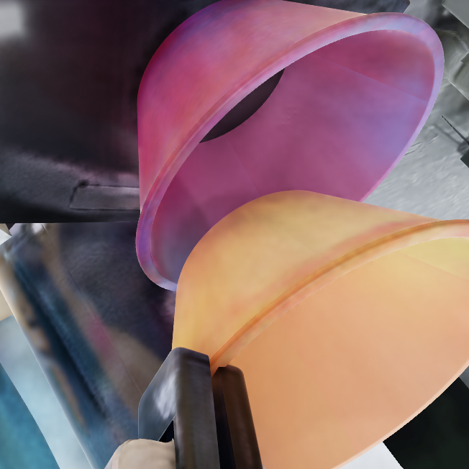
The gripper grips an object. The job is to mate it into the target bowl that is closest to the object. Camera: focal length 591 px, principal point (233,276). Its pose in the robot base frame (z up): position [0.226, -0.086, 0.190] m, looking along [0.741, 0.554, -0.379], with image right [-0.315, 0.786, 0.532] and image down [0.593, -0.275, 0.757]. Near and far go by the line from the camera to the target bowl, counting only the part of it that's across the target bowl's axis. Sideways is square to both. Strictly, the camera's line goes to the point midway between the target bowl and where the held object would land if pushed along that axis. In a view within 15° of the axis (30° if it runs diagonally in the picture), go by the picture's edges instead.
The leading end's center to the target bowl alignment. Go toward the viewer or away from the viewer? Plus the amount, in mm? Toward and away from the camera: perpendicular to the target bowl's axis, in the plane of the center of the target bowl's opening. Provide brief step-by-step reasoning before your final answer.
Leading end at (258,263), target bowl at (297,178)
Gap along the axis ≈ 12.6 mm
Pushed straight in, it lands at (239,236)
Its miss has a component of 9.7 px away from the viewer
Scale that way ≈ 1.24 px/mm
Offset = 9.7 / 1.24 = 7.8 mm
Final answer: toward, 7.8 mm

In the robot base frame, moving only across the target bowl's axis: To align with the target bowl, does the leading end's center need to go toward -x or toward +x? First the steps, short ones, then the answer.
Move to the right ≈ 28.0 mm, along [-0.69, 0.72, 0.00]
Move away from the viewer ≈ -7.8 mm, along [0.72, 0.69, 0.00]
x: 28.0 × -0.69 + -7.8 × 0.72 = -24.9 mm
Final answer: -x

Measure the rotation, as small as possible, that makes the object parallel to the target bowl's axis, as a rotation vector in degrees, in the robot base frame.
[-9, 11, 0]

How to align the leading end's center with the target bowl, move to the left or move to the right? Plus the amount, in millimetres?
right, 28.0 mm

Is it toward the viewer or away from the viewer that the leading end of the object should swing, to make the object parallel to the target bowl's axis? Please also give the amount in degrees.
toward, 15°

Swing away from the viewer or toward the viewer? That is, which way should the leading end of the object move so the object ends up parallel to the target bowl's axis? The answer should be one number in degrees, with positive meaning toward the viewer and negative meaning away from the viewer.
+15

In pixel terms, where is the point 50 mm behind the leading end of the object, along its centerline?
(339,371)

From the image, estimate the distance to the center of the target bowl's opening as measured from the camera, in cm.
20.4 cm

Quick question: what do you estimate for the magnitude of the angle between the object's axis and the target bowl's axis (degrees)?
15°
